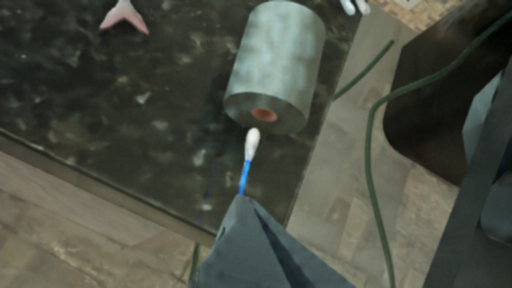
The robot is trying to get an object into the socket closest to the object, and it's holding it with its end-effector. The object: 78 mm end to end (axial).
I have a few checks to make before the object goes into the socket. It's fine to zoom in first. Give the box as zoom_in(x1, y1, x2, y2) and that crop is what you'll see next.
zoom_in(190, 80, 300, 190)
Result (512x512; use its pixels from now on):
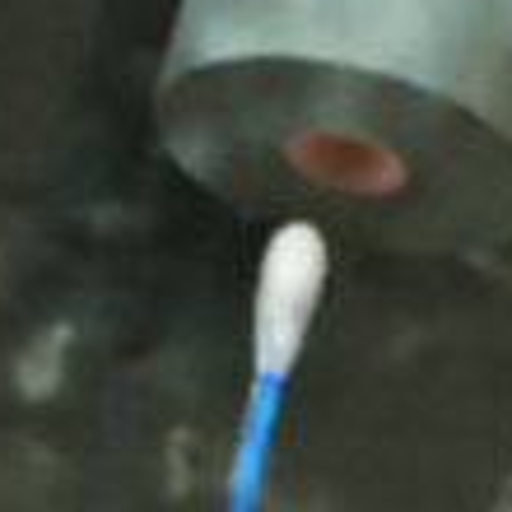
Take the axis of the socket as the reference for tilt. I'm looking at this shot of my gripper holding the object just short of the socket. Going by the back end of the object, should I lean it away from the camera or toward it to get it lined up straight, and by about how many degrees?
Away from the camera, 9°
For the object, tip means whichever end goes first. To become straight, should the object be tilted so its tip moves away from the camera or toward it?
It should be tilted so its tip moves toward the camera.
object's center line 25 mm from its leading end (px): (251, 460)
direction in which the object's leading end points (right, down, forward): [0.18, -0.84, 0.50]
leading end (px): (302, 229)
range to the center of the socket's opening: 17.5 cm
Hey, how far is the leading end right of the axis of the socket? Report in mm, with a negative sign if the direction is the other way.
-2.4
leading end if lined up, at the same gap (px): (331, 217)
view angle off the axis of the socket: 64°
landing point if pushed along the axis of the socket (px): (316, 175)
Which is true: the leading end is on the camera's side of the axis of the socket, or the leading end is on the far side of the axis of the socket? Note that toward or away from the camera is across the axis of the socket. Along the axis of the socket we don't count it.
far side
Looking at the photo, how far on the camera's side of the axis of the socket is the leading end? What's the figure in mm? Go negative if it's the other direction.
-4.4
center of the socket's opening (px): (345, 162)
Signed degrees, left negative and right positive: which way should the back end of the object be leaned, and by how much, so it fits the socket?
-2°
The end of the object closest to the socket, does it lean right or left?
It leans left.
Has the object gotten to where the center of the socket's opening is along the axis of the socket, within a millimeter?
no
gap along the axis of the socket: 5.9 mm
